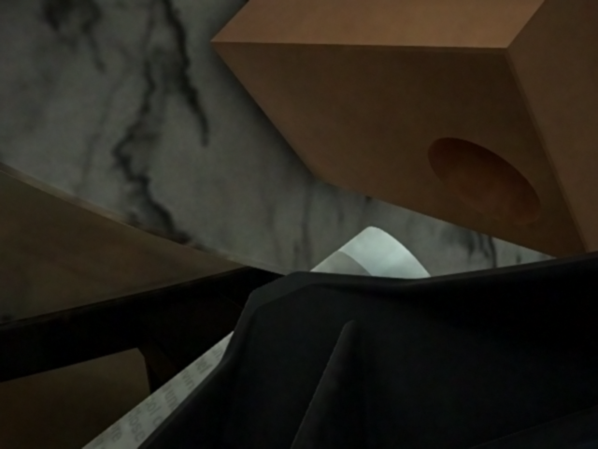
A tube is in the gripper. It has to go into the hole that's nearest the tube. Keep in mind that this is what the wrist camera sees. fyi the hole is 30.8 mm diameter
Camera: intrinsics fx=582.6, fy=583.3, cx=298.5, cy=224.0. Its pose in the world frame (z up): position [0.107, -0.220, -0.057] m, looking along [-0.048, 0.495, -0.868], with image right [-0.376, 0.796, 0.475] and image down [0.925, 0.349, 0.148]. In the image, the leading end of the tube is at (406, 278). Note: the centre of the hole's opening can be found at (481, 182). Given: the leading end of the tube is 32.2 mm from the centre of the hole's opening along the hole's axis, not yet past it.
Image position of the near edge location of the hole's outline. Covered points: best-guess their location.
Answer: (500, 157)
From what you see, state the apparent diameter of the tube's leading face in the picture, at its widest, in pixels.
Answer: 130
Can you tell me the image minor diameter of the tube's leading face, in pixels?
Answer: 36
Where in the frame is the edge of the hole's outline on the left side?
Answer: (428, 146)
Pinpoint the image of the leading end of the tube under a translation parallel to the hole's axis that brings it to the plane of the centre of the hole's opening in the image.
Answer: (488, 170)
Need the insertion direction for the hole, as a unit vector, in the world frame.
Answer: [-0.94, 0.34, 0.00]
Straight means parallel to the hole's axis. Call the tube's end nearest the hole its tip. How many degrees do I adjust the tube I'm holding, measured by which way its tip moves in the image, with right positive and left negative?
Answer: -13°
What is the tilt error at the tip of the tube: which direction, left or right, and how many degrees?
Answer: Right, 13°
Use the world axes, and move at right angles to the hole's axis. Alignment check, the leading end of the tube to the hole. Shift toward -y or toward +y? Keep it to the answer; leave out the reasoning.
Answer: +y
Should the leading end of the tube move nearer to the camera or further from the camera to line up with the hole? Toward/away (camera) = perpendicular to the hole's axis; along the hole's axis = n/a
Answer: Further
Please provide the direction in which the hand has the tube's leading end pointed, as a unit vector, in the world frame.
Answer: [-0.85, 0.52, 0.12]
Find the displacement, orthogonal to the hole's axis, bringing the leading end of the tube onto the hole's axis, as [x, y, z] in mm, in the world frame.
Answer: [1.7, 4.6, -5.3]
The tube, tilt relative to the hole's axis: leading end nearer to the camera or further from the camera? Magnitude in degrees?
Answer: 2° further
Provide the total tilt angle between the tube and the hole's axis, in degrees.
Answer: 13
